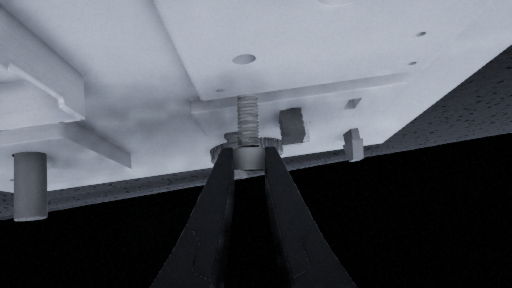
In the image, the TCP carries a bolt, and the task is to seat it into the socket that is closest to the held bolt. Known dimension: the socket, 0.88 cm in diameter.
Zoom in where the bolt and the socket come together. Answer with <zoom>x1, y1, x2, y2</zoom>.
<zoom>150, 20, 310, 180</zoom>
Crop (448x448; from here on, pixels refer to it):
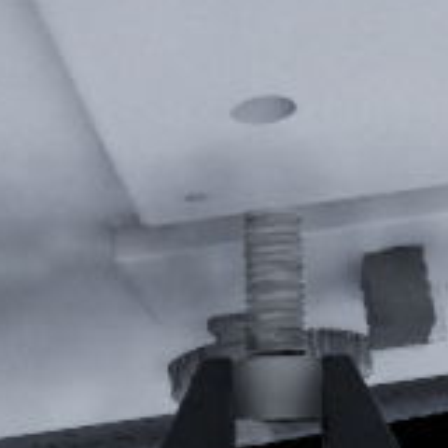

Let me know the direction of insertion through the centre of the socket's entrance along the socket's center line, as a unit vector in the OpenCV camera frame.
[-0.14, -0.96, 0.22]

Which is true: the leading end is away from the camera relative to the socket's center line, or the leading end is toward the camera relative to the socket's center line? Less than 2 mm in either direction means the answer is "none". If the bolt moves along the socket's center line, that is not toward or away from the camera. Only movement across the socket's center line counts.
none

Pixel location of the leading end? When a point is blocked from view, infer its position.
[272, 215]

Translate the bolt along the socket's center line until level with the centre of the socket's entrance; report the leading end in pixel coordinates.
[258, 115]

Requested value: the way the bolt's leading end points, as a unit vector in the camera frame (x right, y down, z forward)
[-0.03, -0.99, 0.13]

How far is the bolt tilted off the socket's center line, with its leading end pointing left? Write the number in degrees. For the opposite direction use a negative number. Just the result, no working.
-6

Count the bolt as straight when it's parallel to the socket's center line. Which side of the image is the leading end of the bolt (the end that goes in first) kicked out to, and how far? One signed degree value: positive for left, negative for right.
-6°

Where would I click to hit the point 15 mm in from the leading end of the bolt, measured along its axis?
[275, 323]

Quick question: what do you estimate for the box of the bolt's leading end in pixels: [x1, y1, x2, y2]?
[242, 207, 302, 222]

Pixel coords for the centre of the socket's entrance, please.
[263, 111]

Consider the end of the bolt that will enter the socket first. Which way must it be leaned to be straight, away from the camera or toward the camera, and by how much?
Away from the camera, 6°

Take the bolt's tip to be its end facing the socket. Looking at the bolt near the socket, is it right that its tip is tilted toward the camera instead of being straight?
Yes
